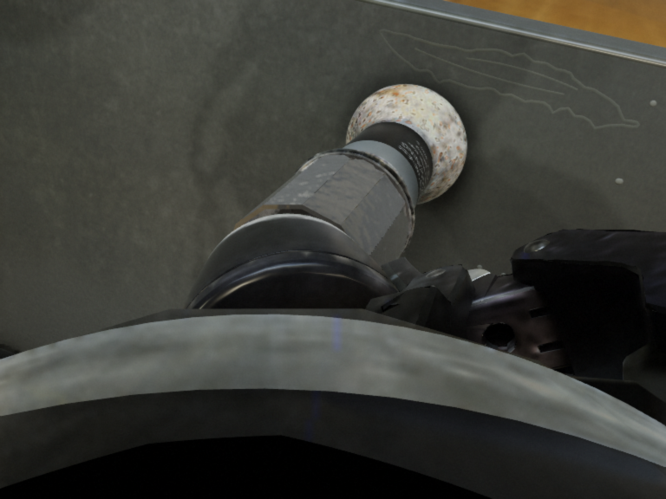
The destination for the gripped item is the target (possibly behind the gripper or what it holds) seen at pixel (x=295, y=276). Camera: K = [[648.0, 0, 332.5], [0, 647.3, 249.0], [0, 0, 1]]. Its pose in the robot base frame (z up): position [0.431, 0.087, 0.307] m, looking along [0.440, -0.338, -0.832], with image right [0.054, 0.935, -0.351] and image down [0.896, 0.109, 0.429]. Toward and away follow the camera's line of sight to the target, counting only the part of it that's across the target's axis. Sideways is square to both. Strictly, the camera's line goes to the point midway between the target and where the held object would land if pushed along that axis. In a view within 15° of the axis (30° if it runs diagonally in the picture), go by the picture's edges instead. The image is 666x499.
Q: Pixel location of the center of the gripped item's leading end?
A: (287, 296)
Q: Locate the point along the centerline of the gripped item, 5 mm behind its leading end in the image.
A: (288, 303)
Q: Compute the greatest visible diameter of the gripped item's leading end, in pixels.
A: 176
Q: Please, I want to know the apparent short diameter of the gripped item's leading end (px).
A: 160
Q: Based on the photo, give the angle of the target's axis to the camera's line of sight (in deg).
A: 38
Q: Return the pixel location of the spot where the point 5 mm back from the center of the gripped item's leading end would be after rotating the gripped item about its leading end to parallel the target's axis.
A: (279, 305)
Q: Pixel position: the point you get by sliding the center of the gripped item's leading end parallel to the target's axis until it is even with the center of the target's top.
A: (308, 270)
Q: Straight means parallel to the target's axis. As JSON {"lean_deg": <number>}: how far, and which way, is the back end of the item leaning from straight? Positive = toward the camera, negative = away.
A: {"lean_deg": 23}
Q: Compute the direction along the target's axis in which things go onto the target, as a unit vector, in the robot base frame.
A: [0.00, 0.00, -1.00]
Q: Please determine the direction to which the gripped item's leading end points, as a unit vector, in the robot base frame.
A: [0.10, -0.46, -0.88]
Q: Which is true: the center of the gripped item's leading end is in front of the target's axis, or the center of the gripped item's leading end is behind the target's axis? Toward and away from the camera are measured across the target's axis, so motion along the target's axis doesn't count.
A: in front
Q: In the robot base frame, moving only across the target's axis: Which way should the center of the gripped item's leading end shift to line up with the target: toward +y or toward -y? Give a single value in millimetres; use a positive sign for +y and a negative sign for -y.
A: -5
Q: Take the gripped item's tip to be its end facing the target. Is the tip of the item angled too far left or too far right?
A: Too far left
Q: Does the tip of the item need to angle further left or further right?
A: Further right
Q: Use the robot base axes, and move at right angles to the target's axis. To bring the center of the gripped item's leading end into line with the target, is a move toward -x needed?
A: no
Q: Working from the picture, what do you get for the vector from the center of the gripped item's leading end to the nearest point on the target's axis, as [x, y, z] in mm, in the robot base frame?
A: [2.5, -4.5, 0.0]
